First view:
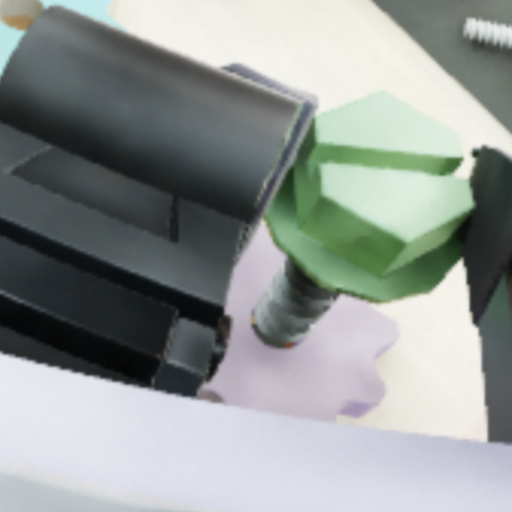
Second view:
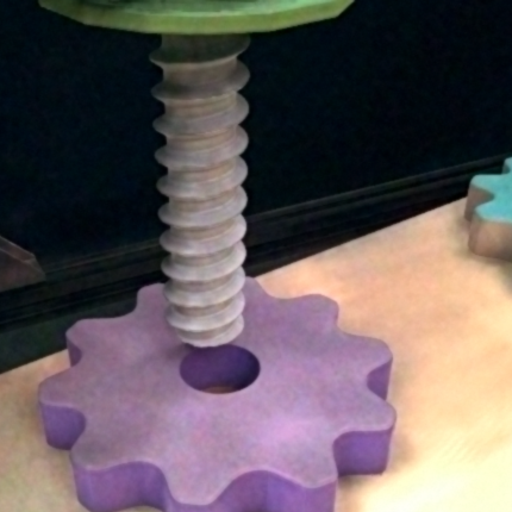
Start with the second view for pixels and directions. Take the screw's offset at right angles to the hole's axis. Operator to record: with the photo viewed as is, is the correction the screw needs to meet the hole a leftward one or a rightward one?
Rightward
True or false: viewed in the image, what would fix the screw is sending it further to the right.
True
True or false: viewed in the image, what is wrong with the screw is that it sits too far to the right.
False
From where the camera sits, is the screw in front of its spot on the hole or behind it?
behind
